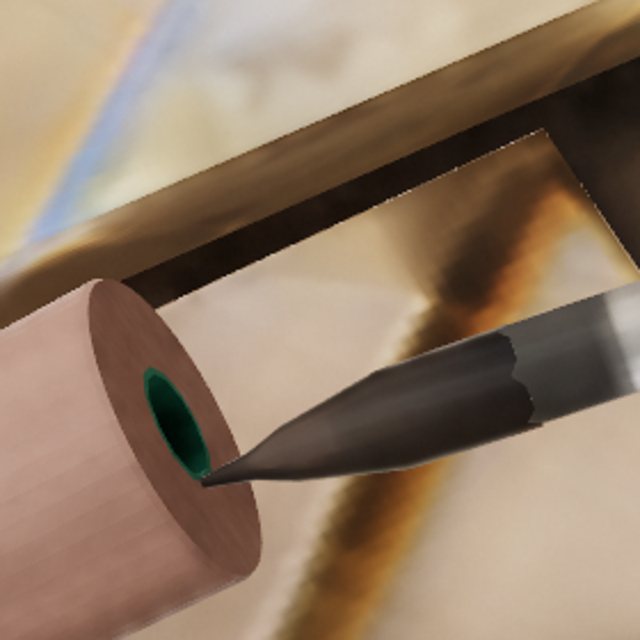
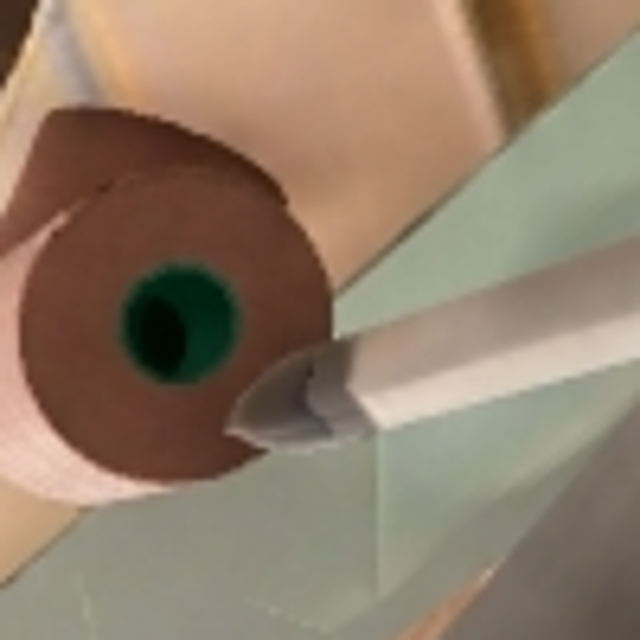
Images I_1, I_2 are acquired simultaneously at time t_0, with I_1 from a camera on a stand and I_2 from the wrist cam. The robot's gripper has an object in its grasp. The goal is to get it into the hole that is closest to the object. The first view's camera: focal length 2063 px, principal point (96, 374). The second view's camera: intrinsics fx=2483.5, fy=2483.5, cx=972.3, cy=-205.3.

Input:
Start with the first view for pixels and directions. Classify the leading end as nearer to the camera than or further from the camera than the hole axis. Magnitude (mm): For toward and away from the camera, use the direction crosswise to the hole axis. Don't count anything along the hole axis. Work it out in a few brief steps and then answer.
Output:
The first view: leading end at (201, 483), hole at (177, 425)
The second view: leading end at (224, 427), hole at (180, 323)
Let g be the gap along the axis, d the offset away from the first view's camera, and s the offset downward in the first view
s ≈ 4.8 mm
In the first view it looks -0.4 mm out along the axis: 0.96 g + 0.29 d = -0.4
In the second view it looks 9.4 mm across the axis (down is positive): -0.84 d + 0.55 s = 9.4
Solving: g = 2.0 mm, d = -8.0 mm
Final answer: Nearer, 8.0 mm

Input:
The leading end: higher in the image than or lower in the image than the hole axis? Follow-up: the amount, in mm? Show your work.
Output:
Leading end at (201, 483), hole at (177, 425)
Gap along the axis ≈ 2.1 mm
Pushed straight in, it lands at (178, 495)
Its miss has a component of 62.6 px toward the bottom of the picture
Scale that way ≈ 13.04 px/mm
Offset = 62.6 / 13.04 = 4.8 mm
Final answer: Lower, 4.8 mm

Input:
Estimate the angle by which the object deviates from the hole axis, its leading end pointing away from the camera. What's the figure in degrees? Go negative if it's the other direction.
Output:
-4

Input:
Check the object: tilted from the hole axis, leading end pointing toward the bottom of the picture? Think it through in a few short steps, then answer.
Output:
Leading end at (201, 483)
30 mm back along its center line: (593, 352)
If it were straight, that would be at (568, 299)
The difference has a component of 59.2 px toward the bottom of the picture
At about 14.24 px/mm, that's 59.2 / 14.24 = 4.2 mm
Its tail end leans asin(4.2 / 30) = 8° that way, so its leading end points toward the top of the picture
Final answer: No
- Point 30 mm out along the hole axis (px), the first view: (522, 248)
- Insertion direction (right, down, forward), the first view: [-0.84, 0.44, 0.32]
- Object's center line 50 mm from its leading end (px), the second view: (514, 336)
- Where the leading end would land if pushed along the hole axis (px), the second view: (218, 428)
